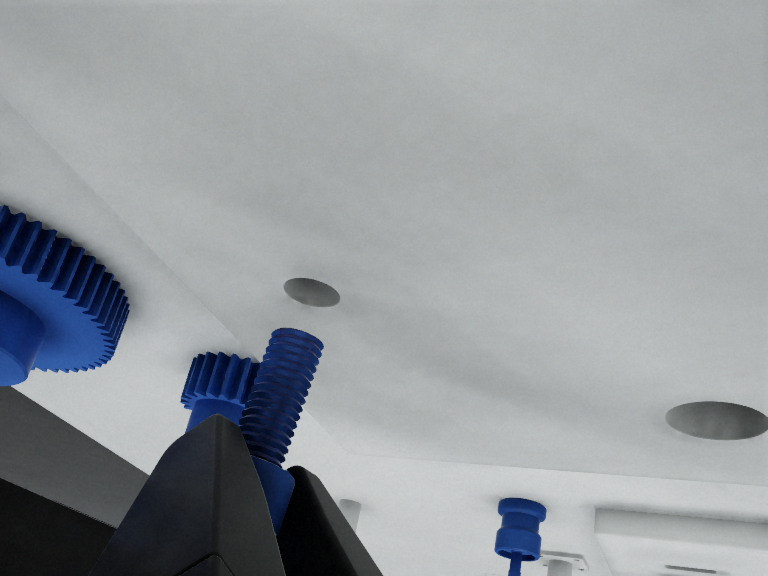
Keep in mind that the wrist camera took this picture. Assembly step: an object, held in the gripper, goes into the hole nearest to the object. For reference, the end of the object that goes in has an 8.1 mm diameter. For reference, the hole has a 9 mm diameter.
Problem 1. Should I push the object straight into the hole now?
Not yet. Swing the object's tail end 4° right, pivoting on its leading end. Shift the object 2.9 mm to the far side. Then push it straight in.
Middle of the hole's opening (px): (311, 293)
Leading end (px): (298, 339)
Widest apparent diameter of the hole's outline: 57 px
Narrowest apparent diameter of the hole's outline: 26 px
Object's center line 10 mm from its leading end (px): (276, 400)
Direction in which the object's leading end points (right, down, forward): [0.27, -0.85, 0.45]
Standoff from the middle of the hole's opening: 9.6 mm
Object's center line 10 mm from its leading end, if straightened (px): (281, 401)
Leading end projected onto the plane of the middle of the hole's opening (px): (313, 285)
